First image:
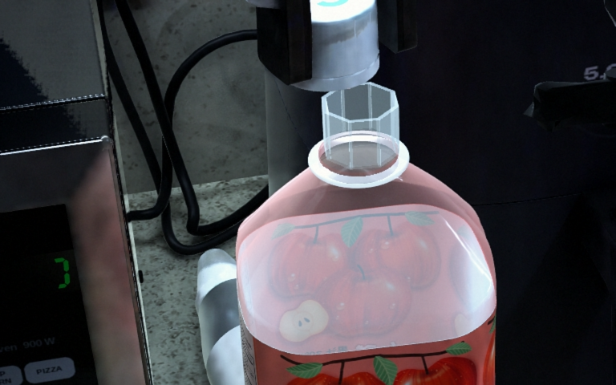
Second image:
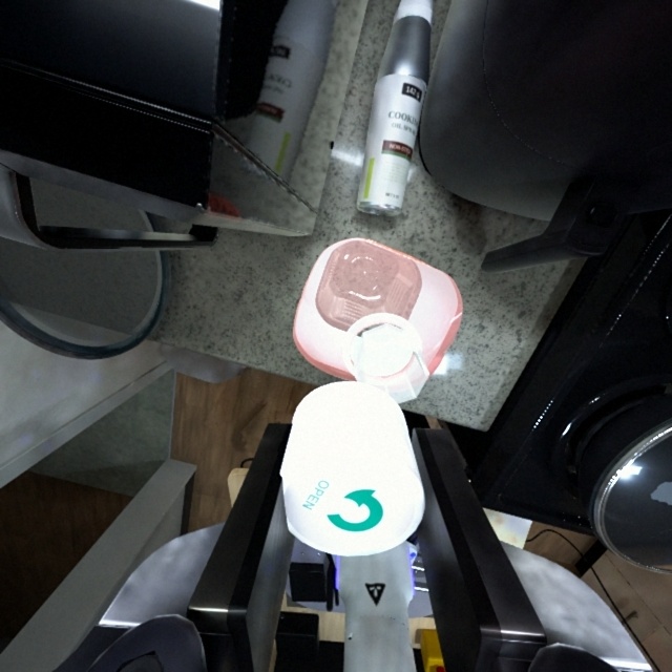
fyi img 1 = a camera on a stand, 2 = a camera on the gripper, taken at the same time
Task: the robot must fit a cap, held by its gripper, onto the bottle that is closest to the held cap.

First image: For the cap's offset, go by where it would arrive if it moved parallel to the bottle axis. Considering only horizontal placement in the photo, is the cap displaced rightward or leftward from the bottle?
It's displaced leftward.

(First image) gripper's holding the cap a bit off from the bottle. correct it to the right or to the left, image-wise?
to the right

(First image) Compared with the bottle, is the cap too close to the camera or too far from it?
Too close

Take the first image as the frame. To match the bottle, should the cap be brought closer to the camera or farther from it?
Farther

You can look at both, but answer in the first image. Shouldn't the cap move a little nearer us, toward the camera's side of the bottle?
No
